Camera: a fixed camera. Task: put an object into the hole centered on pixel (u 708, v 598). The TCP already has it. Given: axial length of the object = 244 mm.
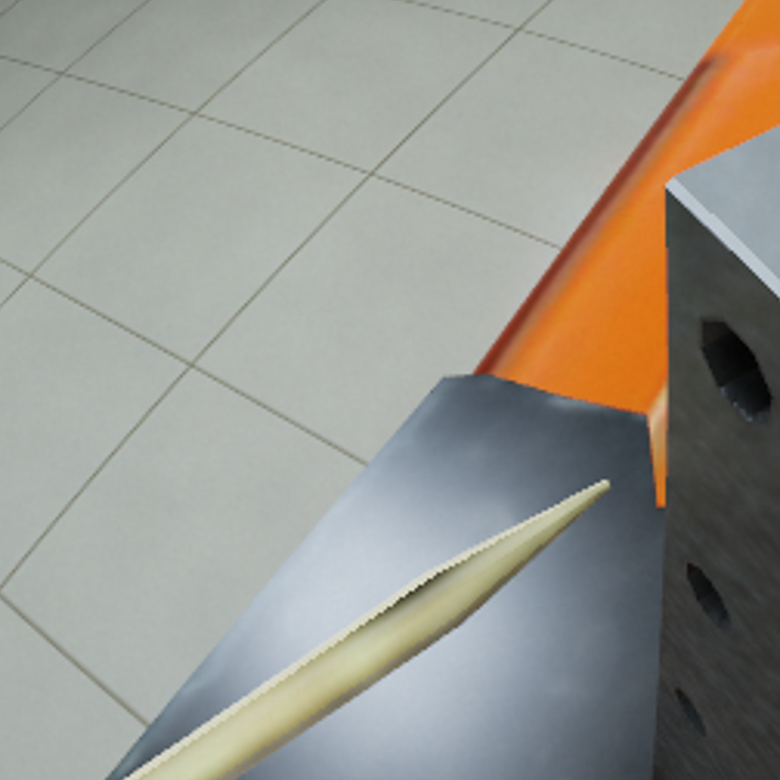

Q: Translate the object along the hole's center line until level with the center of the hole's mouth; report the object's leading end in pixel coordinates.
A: (619, 477)

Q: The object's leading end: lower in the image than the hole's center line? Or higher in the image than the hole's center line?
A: higher

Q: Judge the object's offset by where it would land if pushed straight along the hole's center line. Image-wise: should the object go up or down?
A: Down

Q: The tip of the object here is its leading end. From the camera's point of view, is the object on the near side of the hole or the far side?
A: The far side.

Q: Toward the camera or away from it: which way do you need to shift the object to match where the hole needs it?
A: Toward

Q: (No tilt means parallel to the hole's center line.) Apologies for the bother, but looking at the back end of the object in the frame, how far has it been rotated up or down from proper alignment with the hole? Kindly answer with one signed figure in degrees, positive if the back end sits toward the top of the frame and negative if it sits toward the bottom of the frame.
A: -5°

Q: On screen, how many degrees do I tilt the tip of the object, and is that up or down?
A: 5°, down

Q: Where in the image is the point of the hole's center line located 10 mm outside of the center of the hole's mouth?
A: (596, 666)

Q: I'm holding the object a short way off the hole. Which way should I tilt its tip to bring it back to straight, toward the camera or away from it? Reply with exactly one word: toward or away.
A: away

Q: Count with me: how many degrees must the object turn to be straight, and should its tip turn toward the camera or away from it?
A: 3 degrees, away from the camera.

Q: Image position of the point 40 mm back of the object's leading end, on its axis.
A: (197, 766)

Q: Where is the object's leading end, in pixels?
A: (608, 483)

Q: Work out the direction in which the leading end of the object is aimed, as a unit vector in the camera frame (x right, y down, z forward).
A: [0.82, -0.57, -0.03]

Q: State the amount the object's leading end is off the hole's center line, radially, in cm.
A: 1.25 cm
